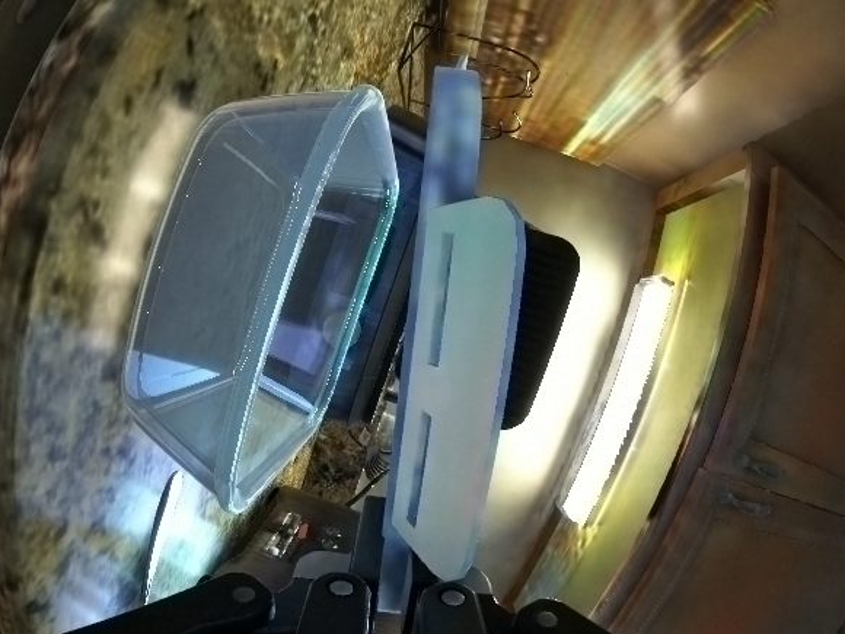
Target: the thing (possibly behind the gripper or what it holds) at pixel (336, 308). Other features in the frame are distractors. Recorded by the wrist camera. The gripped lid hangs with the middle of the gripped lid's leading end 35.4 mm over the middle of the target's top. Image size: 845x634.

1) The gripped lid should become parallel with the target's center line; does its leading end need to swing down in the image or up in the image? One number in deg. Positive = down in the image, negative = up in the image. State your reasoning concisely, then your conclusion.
Leading end at (408, 335)
20 mm back along its center line: (455, 340)
If it were straight, that would be at (453, 351)
The difference has a component of 10.6 px up in the image
At about 2.39 px/mm, that's 10.6 / 2.39 = 4.4 mm
Its back end leans asin(4.4 / 20) = 13° that way, so its leading end points down in the image
Answer: -13
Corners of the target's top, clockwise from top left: (377, 50), (402, 193), (323, 423), (217, 547)
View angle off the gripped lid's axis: 90°
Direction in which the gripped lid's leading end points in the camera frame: [-0.99, -0.12, 0.04]
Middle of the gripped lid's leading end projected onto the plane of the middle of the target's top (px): (329, 307)
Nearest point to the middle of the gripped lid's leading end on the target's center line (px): (409, 334)
